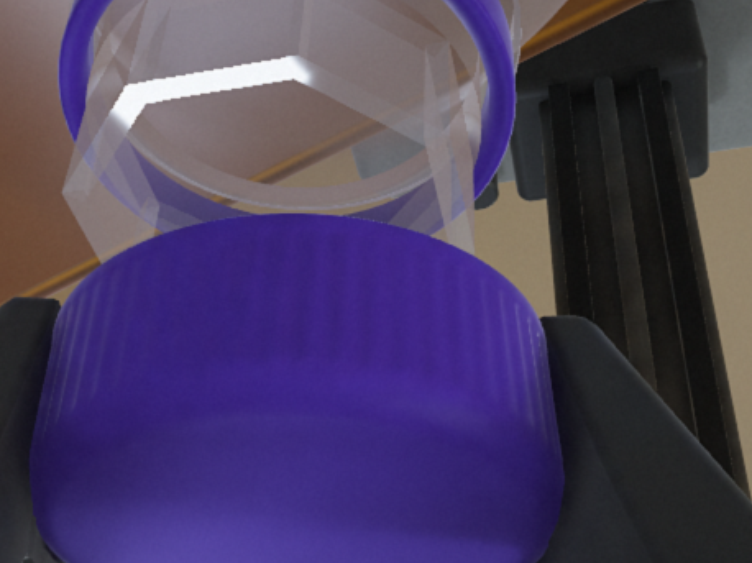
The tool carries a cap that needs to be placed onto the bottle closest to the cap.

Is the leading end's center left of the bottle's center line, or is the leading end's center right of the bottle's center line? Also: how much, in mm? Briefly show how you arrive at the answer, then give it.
Leading end at [298, 368], bottle at [270, 224]
Gap along the axis ≈ 5.2 mm
Pushed straight on, it lands at [304, 304]
Its miss has a component of 42.4 px right
Scale that way ≈ 16.36 px/mm
Offset = 42.4 / 16.36 = 2.6 mm
=> right, 2.6 mm
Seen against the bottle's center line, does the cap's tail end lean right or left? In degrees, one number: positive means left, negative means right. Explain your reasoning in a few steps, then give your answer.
Leading end at [298, 368]
10 mm back along its center line: [295, 518]
If it were straight, that would be at [286, 509]
The difference has a component of 10.5 px right
At about 17.93 px/mm, that's 10.5 / 17.93 = 0.6 mm
Its tail end leans asin(0.6 / 10) = 3° that way, so its leading end points left
=> -3
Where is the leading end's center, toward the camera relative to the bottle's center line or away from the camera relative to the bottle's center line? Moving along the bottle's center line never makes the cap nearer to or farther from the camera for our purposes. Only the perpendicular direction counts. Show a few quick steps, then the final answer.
Leading end at [298, 368], bottle at [270, 224]
Gap along the axis ≈ 5.2 mm
Pushed straight on, it lands at [304, 304]
Its miss has a component of 76.2 px away from the camera
Scale that way ≈ 11.21 px/mm
Offset = 76.2 / 11.21 = 6.8 mm
=> away
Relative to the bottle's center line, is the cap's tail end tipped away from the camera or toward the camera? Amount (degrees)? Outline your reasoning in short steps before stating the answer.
Leading end at [298, 368]
10 mm back along its center line: [295, 518]
If it were straight, that would be at [286, 509]
The difference has a component of 8.6 px away from the camera
At about 9.42 px/mm, that's 8.6 / 9.42 = 0.9 mm
Its tail end leans asin(0.9 / 10) = 5° that way, so its leading end points toward the camera
=> away, 5 deg
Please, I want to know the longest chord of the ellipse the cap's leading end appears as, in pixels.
494 px
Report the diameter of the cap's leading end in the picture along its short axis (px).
271 px
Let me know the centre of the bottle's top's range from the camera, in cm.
7.1 cm
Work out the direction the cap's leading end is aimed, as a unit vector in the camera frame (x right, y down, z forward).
[0.02, -0.84, 0.55]
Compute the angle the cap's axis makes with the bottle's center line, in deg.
6 deg
